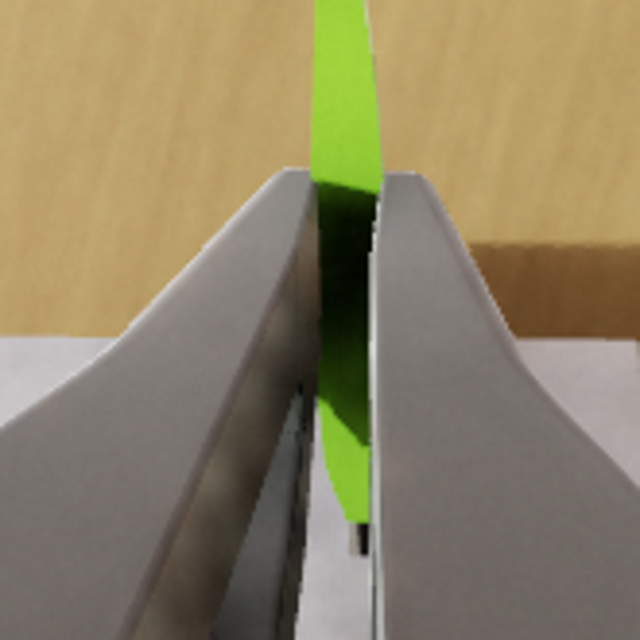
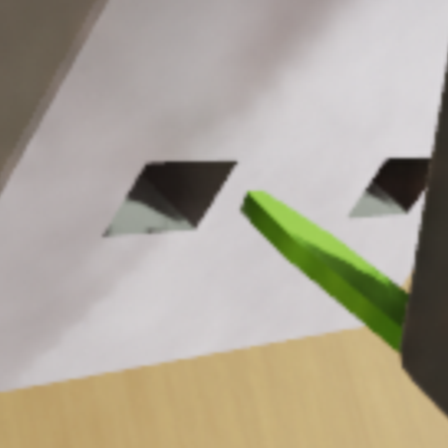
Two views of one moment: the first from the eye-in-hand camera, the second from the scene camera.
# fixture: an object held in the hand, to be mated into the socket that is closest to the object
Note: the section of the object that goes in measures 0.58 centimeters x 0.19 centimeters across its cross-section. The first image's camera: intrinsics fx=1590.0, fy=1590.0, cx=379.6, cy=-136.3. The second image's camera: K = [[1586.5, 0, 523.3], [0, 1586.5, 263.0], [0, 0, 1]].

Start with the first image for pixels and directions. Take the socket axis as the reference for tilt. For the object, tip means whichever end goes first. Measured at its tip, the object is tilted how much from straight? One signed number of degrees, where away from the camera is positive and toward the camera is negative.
+7°
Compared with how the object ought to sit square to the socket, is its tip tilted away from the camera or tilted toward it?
Away from the camera
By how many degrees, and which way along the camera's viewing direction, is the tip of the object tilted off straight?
7° away from the camera
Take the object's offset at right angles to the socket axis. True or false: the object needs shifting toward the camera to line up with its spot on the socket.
False
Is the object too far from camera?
No
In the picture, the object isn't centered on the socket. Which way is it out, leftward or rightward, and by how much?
Leftward, 4.9 mm
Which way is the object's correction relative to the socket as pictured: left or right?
Right
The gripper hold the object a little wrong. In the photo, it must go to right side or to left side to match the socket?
Right side
